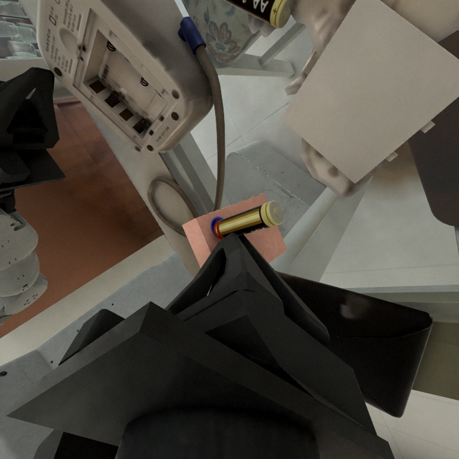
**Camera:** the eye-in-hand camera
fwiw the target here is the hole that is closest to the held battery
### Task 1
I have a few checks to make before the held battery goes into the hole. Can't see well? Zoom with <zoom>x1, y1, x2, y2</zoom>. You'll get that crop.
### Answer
<zoom>200, 180, 300, 280</zoom>
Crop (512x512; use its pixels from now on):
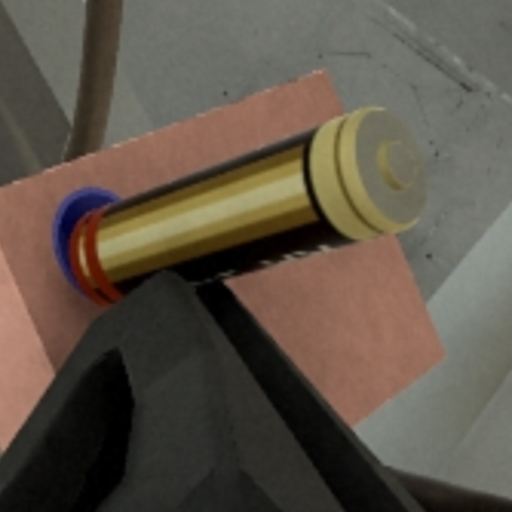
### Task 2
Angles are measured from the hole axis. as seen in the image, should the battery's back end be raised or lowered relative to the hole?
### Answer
it should be raised.
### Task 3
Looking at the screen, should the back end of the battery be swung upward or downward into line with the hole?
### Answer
upward
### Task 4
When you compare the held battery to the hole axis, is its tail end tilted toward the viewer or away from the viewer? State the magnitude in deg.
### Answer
Away, 2°
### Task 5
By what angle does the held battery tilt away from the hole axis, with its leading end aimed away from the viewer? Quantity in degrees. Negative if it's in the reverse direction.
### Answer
-2
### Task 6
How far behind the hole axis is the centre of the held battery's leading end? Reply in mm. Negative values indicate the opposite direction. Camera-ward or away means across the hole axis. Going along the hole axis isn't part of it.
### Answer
-3
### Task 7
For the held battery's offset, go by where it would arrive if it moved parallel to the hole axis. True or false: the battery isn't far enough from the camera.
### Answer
True
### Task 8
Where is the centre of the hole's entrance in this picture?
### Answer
[102, 245]
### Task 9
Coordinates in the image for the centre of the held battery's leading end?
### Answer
[105, 260]
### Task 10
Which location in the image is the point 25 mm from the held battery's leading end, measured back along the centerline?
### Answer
[235, 217]
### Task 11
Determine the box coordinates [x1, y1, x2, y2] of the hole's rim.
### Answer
[58, 194, 143, 297]
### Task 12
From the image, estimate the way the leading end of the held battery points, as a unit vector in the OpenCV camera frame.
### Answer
[-0.67, 0.22, 0.71]
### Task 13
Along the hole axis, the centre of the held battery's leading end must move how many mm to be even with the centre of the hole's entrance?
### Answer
3 mm
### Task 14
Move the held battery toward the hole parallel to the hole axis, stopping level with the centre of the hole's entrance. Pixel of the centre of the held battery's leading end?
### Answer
[91, 265]
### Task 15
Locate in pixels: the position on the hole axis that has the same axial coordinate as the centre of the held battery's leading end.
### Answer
[115, 239]
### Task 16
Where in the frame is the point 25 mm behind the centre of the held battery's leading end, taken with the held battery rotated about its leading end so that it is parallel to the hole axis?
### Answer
[228, 212]
